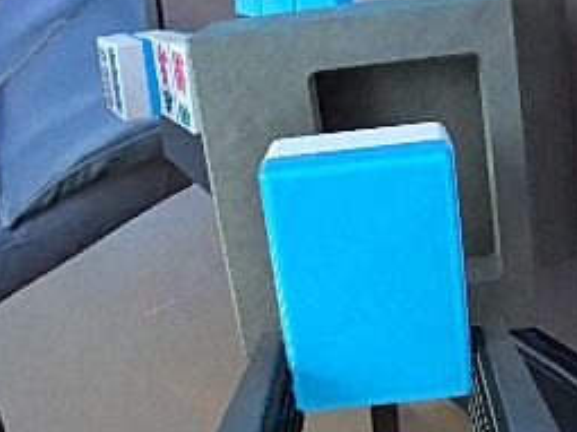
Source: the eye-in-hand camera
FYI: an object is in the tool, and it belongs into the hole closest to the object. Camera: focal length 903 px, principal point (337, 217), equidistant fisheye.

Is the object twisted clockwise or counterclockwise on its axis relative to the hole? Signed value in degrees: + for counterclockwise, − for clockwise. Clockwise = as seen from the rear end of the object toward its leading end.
-1
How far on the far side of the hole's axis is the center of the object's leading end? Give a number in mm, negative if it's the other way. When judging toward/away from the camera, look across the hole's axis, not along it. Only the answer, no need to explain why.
12
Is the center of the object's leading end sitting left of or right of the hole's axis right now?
Left
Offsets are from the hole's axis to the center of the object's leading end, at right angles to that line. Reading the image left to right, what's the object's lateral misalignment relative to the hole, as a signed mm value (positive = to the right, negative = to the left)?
-8 mm
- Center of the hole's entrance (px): (408, 178)
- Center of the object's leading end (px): (370, 246)
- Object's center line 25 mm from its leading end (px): (370, 289)
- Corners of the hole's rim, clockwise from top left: (306, 72), (481, 51), (502, 279), (339, 296)
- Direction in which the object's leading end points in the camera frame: [0.03, -0.29, 0.96]
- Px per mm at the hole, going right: 4.5
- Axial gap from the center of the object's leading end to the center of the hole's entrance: 10 mm
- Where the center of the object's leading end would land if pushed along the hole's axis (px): (371, 230)
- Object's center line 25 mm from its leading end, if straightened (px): (367, 293)
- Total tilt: 2 degrees
